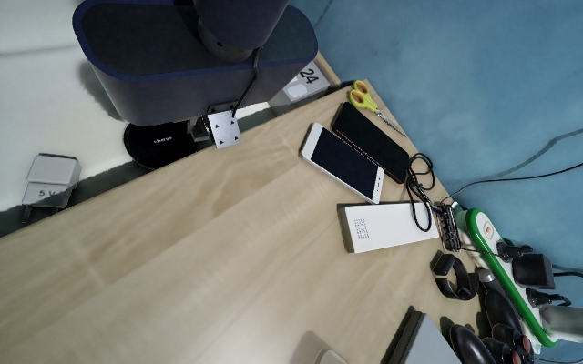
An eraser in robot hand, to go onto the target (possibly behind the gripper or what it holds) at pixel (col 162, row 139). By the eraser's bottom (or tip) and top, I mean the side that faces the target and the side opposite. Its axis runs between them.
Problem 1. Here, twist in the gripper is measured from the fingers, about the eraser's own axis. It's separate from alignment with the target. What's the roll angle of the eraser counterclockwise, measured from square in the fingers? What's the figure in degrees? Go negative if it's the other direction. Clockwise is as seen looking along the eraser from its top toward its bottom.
-2.9
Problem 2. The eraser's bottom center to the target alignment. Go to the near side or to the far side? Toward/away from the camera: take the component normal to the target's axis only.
near side
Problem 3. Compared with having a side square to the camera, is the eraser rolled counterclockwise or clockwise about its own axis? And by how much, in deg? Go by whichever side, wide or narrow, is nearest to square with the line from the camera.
counterclockwise, 28.1 degrees
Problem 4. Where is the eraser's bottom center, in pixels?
(196, 128)
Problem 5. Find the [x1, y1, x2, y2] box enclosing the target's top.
[123, 112, 197, 169]
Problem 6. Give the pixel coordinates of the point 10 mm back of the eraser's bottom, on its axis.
(196, 124)
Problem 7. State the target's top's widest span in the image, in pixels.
75 px
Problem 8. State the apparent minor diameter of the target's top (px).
56 px
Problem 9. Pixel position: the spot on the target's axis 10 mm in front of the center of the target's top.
(162, 136)
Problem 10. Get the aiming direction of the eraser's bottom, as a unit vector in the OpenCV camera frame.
[-0.45, 0.28, 0.85]
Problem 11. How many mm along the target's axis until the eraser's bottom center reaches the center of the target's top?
Hard to tell at this size: about 10 to 47 mm. A closer look would settle it.
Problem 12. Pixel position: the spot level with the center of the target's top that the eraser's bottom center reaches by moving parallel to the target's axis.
(194, 135)
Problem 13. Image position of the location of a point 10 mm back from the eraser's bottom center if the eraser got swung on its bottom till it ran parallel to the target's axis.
(196, 124)
